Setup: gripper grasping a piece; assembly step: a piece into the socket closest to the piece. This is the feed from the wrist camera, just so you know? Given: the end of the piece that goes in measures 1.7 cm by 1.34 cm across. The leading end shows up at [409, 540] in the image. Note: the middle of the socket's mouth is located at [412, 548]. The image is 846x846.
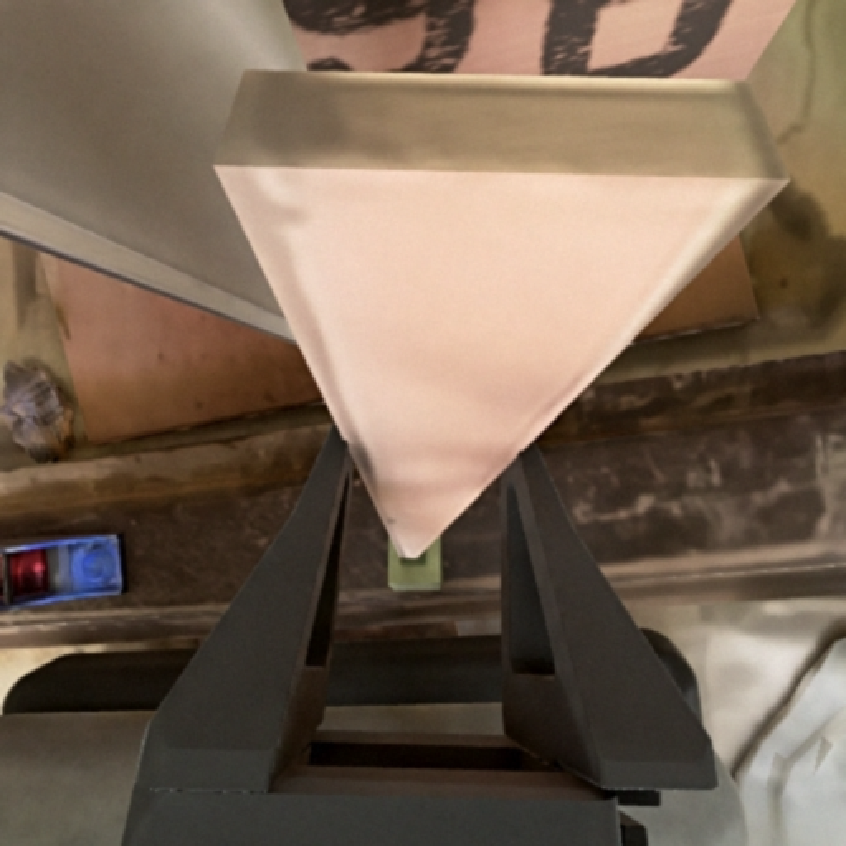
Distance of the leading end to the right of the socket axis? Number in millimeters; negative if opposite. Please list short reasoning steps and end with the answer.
Leading end at [409, 540], socket at [412, 548]
Gap along the axis ≈ 27.2 mm
Pushed straight in, it lands at [411, 548]
Its miss has a component of 1.3 px to the left
Scale that way ≈ 1.82 px/mm
Offset = 1.3 / 1.82 = 0.7 mm
=> -0.7
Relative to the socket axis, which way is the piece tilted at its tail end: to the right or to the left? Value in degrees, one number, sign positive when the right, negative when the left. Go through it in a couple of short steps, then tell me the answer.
Leading end at [409, 540]
50 mm back along its center line: [413, 513]
If it were straight, that would be at [403, 519]
The difference has a component of 10.7 px to the right
At about 2.44 px/mm, that's 10.7 / 2.44 = 4.4 mm
Its tail end leans asin(4.4 / 50) = 5° that way, so its leading end points to the left
=> 5
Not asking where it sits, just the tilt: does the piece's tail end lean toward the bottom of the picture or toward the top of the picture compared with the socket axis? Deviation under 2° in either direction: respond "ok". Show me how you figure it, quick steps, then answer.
Leading end at [409, 540]
50 mm back along its center line: [413, 513]
If it were straight, that would be at [403, 519]
The difference has a component of 5.8 px toward the top of the picture
At about 2.43 px/mm, that's 5.8 / 2.43 = 2.4 mm
Its tail end leans asin(2.4 / 50) = 3° that way, so its leading end points toward the bottom of the picture
=> up
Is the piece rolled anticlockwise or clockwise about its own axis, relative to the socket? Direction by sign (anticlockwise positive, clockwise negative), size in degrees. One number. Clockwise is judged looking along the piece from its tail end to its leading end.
-3
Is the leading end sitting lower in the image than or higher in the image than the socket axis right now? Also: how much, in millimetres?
0.3 mm lower
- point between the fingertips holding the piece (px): [431, 422]
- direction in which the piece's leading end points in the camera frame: [-0.07, 0.43, 0.90]
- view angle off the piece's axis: 12°
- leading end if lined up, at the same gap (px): [410, 539]
